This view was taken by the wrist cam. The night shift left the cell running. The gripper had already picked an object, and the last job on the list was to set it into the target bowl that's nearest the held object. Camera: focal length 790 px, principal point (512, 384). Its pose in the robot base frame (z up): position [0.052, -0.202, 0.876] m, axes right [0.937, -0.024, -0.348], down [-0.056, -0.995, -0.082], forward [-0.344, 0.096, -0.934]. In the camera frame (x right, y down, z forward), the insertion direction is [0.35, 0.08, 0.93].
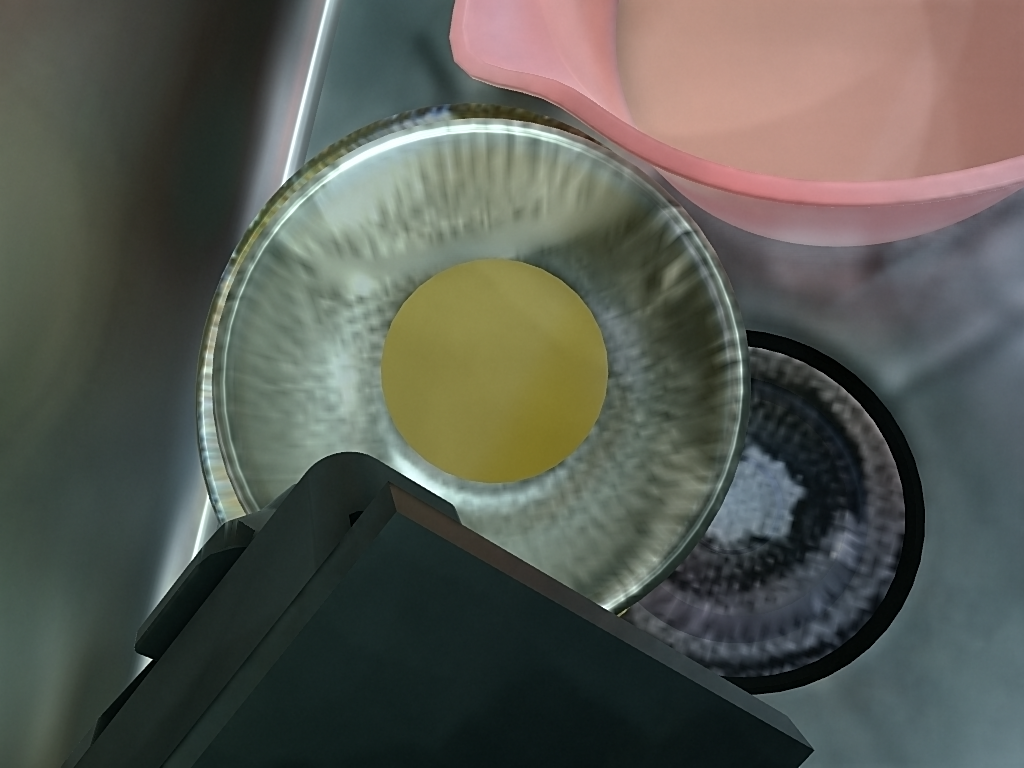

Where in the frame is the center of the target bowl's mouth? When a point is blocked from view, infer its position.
(425, 384)
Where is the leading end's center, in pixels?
(485, 399)
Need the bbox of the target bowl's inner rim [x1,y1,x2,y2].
[204, 116, 705, 668]
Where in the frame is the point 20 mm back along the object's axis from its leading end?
(484, 390)
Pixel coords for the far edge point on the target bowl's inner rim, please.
(208, 346)
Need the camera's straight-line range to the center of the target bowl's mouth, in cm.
23.8 cm
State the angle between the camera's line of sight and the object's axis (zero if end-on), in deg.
7
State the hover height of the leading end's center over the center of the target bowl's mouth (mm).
12.6
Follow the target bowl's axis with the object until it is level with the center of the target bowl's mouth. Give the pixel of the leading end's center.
(502, 402)
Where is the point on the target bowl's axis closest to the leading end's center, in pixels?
(405, 380)
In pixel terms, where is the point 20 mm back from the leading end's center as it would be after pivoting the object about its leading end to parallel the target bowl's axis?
(455, 394)
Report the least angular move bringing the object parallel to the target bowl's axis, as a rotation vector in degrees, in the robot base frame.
[2, -22, 0]
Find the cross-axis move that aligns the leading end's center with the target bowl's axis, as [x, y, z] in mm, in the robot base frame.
[-24.4, 6.6, 0.0]
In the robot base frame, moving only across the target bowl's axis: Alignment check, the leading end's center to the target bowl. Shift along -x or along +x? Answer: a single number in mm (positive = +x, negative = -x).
-24.4
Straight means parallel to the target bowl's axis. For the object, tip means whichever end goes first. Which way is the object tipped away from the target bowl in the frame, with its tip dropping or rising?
dropping
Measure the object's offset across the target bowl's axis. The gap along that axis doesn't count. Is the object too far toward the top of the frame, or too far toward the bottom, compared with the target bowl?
Too far toward the bottom
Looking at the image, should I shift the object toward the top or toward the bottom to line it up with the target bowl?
Shift it toward the top of the image.
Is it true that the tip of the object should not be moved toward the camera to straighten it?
No
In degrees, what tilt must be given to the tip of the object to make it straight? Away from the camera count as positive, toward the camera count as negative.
-21°
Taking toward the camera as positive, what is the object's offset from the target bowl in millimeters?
25.2 mm
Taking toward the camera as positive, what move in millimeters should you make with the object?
-25.2 mm
